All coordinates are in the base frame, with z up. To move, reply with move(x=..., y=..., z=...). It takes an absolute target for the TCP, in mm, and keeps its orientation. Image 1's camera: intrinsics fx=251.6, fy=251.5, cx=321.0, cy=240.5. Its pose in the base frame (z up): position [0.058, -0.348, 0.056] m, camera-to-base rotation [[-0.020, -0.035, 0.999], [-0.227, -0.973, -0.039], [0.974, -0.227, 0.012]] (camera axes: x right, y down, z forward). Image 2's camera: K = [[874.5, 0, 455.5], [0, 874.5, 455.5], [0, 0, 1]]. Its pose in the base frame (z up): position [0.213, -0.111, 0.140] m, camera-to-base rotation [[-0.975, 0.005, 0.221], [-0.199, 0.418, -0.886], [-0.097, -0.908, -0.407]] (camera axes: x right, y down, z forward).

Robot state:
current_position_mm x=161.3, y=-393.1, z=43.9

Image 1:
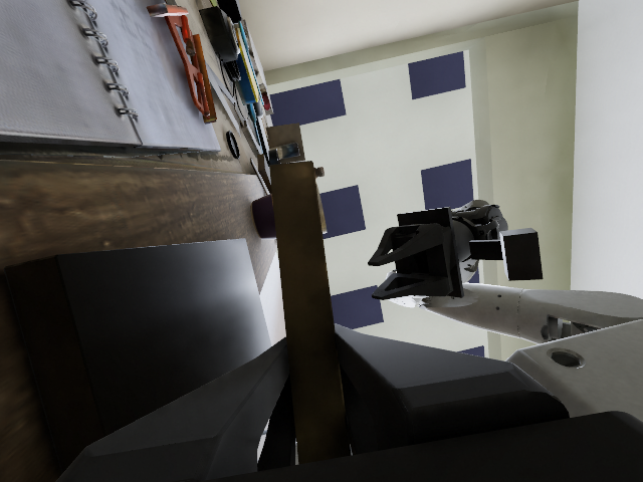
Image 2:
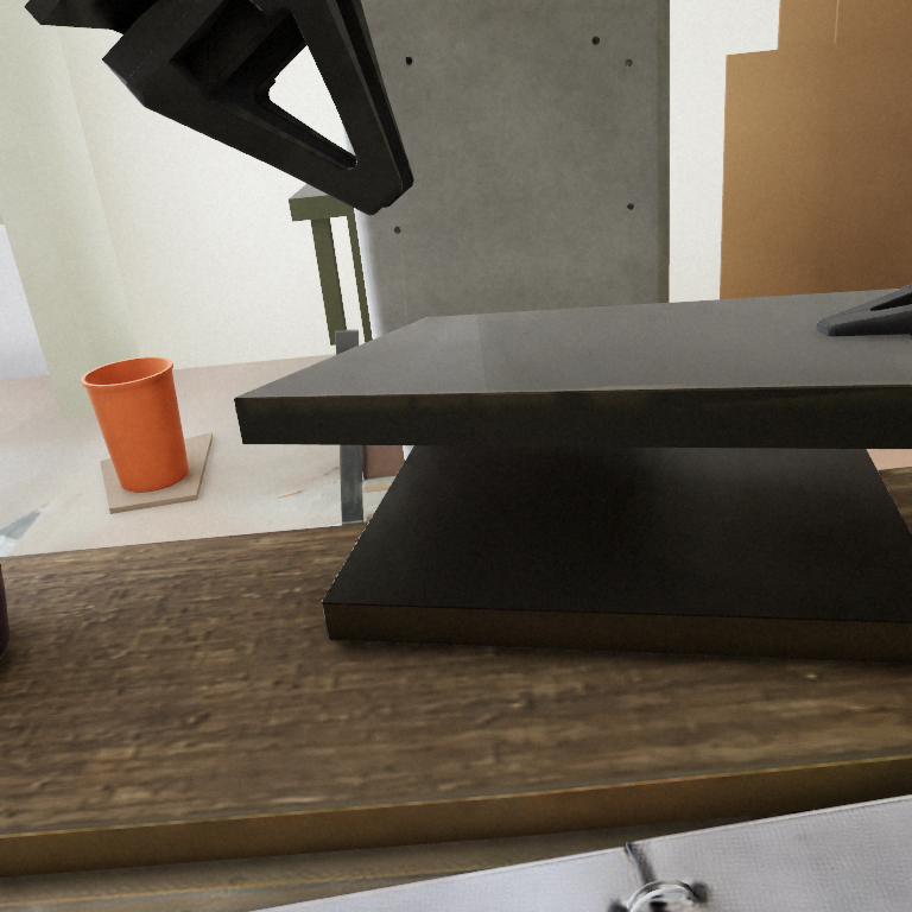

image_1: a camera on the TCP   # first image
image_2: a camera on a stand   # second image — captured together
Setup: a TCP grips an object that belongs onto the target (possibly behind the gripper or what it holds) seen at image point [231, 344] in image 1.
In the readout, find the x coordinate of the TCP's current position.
161.3
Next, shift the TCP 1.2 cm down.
move(x=161.3, y=-393.1, z=31.9)
